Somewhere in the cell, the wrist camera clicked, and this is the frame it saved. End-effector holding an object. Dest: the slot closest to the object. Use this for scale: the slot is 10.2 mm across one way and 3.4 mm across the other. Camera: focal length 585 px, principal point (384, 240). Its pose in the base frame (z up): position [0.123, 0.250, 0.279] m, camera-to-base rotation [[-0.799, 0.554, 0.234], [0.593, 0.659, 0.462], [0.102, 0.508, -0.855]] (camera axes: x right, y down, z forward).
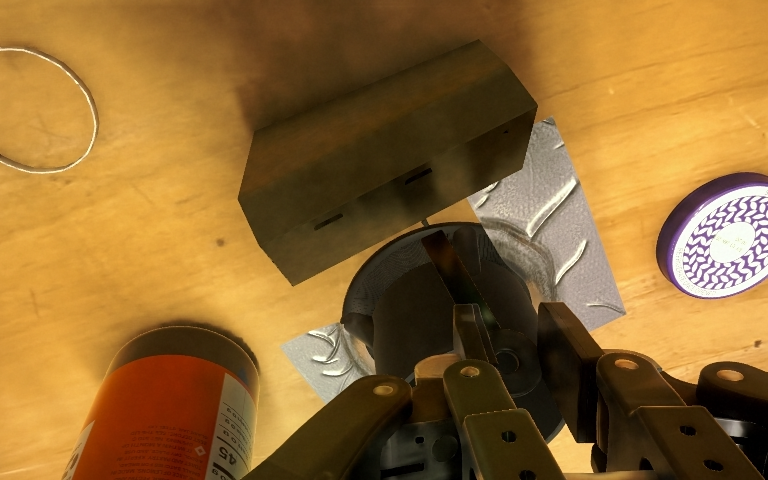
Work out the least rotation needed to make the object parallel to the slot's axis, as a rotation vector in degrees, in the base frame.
[-4, 0, 0]

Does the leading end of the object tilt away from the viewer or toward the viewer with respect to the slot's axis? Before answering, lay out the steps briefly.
If it were straight, the object would be seen about 70° from end-on
It's seen about 66° from end-on
Its tail end leans 70 - 66 = 4° toward the viewer, so its leading end points away from the viewer
Answer: Away

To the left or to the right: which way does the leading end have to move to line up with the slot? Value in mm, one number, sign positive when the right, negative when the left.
6.4

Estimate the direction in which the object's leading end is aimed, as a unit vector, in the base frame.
[0.01, -0.57, -0.82]

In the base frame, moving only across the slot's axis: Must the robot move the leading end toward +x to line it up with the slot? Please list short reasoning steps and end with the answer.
Move to the right ≈ 6.4 mm, along [-0.99, 0.12, -0.10]
Move away from the viewer ≈ -8.0 mm, along [0.16, 0.77, -0.62]
x: 6.4 × -0.99 + -8.0 × 0.16 = -7.6 mm
Answer: No

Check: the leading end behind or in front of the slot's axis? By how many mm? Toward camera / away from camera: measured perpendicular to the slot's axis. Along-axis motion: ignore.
8.0 mm behind

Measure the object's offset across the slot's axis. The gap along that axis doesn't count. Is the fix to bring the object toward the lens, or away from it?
Toward the lens, 8.0 mm.
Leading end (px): (430, 234)
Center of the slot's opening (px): (418, 175)
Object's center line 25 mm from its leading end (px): (468, 297)
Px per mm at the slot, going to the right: 3.1
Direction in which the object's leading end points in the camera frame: [-0.43, -0.79, 0.44]
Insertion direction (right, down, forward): [-0.45, -0.81, 0.37]
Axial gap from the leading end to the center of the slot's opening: 16.3 mm
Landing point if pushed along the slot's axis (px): (407, 194)
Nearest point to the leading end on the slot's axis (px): (443, 216)
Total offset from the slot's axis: 10.3 mm
